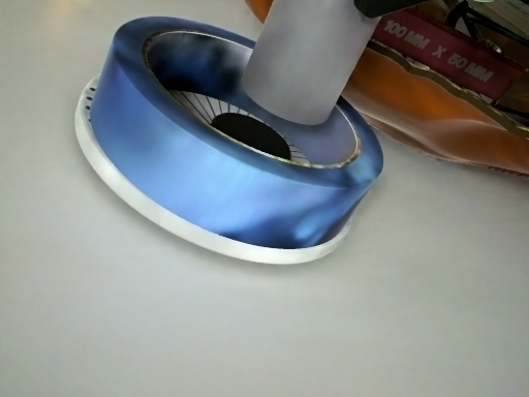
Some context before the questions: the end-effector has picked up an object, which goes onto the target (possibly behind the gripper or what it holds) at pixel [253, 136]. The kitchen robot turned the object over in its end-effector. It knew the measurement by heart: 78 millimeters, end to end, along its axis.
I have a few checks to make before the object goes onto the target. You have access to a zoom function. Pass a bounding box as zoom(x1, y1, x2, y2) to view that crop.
zoom(160, 0, 420, 260)
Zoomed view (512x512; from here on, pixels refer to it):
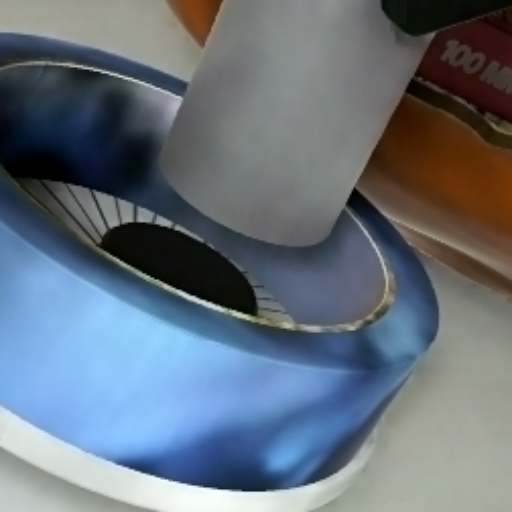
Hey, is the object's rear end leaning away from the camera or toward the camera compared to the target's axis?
Toward
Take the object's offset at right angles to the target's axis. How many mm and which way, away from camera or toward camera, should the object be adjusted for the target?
5 mm toward the camera.
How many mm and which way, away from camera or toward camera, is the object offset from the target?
5 mm away from the camera.
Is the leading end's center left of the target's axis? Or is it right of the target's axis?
Right
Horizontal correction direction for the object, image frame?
left
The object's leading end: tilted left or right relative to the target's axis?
Right
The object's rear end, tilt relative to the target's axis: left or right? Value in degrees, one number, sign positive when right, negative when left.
-3
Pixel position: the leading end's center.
(246,190)
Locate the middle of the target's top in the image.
(183,269)
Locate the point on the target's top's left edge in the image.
(106,228)
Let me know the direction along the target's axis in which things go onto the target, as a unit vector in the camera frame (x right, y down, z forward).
[-0.43, 0.75, 0.50]
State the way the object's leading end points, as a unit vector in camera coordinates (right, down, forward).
[-0.37, 0.74, 0.56]
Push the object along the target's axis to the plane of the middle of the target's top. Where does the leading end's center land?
(205,267)
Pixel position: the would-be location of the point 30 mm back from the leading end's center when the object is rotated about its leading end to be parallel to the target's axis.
(333,28)
